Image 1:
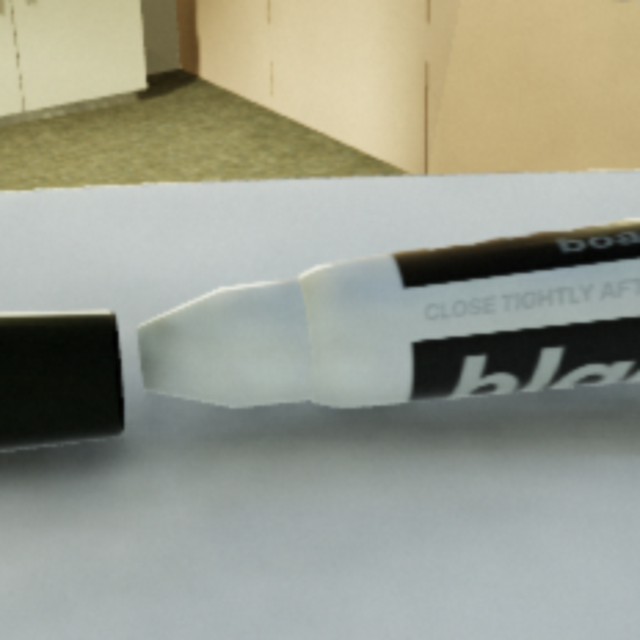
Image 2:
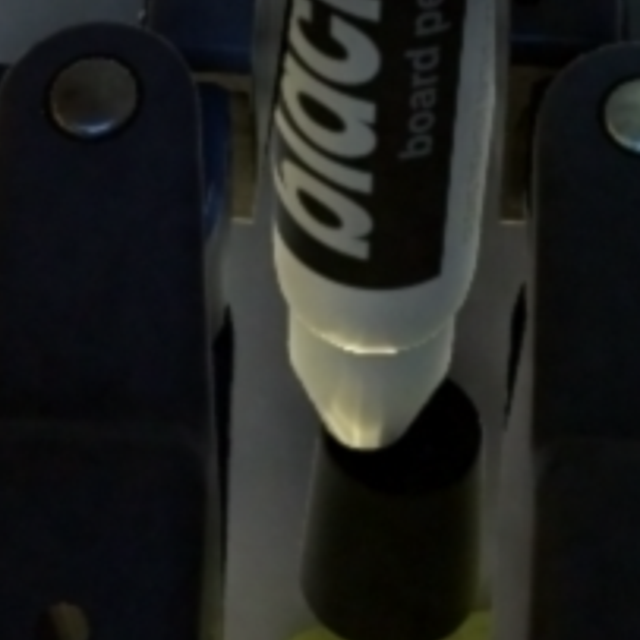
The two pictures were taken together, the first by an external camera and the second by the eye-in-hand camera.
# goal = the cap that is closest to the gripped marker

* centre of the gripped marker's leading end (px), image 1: [141, 357]
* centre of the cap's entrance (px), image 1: [116, 373]
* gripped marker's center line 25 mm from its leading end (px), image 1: [362, 331]
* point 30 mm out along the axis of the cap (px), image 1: [389, 354]
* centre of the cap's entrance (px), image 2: [401, 429]
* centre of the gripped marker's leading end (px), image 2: [366, 411]
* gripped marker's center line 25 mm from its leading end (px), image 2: [375, 235]
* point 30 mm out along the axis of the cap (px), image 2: [421, 206]
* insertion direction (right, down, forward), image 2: [-0.03, 0.78, 0.62]
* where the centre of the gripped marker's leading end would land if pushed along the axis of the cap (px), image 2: [365, 430]
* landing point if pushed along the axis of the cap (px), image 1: [117, 359]
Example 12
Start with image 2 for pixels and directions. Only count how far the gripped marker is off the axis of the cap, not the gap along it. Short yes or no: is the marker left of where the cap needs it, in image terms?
Yes
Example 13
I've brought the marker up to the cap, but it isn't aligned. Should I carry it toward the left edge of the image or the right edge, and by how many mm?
The right edge, 3.4 mm
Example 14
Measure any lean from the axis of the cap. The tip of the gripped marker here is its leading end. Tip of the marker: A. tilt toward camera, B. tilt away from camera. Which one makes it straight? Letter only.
A
